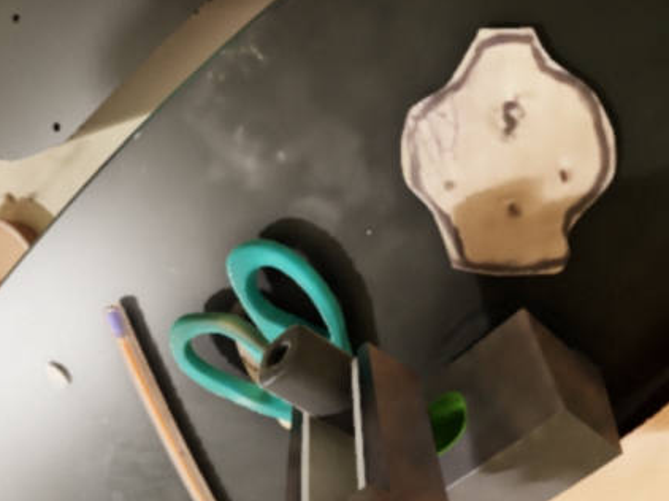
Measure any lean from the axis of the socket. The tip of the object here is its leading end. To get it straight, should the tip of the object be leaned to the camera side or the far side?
Lean it 1.6° to the camera side.

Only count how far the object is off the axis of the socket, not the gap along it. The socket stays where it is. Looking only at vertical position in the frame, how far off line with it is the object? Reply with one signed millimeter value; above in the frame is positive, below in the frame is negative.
-5.3 mm

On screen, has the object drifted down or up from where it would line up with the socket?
Down

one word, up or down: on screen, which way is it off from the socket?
down

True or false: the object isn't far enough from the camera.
False
